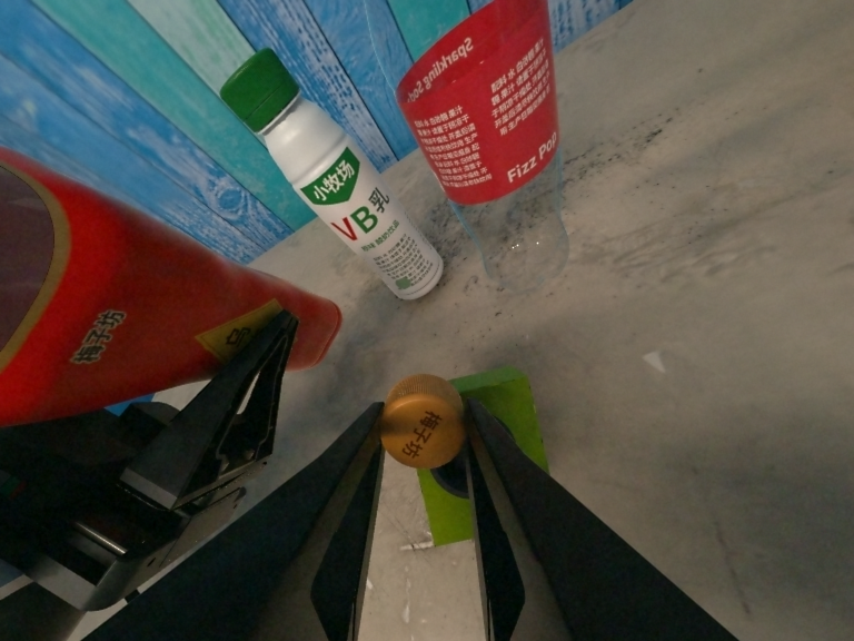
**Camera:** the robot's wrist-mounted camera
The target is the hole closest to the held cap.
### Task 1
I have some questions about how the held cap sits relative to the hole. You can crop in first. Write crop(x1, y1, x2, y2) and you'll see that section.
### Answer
crop(260, 280, 600, 620)
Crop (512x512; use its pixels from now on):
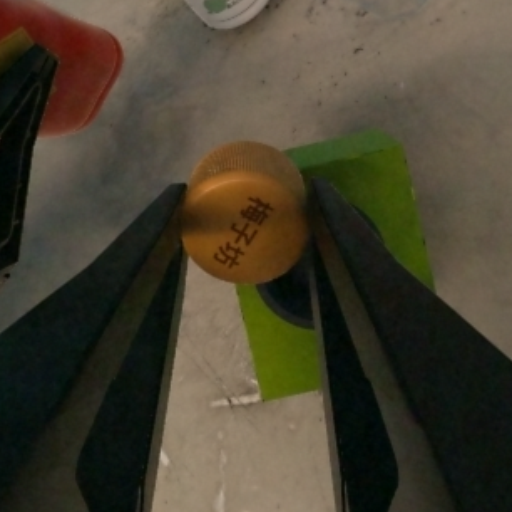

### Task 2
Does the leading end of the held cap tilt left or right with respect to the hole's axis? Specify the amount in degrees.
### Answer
Right, 3°

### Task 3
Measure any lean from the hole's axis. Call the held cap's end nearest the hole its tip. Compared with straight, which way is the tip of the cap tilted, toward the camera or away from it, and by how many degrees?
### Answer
Toward the camera, 13°

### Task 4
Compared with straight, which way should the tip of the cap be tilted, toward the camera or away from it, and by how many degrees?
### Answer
Away from the camera, 13°

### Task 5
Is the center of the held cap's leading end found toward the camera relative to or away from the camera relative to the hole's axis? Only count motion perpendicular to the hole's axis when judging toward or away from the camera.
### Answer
Toward

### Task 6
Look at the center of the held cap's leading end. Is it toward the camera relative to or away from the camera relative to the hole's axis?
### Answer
Toward

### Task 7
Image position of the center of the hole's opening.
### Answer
[319, 263]

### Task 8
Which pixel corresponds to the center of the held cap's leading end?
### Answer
[246, 193]

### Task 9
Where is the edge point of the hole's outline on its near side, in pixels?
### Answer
[310, 205]

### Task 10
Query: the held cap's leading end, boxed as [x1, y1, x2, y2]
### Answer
[188, 140, 304, 243]

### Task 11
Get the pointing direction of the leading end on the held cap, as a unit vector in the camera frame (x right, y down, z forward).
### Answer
[0.02, -0.25, 0.97]

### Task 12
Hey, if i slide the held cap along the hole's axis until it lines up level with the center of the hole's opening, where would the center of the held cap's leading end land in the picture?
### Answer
[247, 183]

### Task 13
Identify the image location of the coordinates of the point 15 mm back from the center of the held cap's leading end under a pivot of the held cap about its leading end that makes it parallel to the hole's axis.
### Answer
[244, 218]
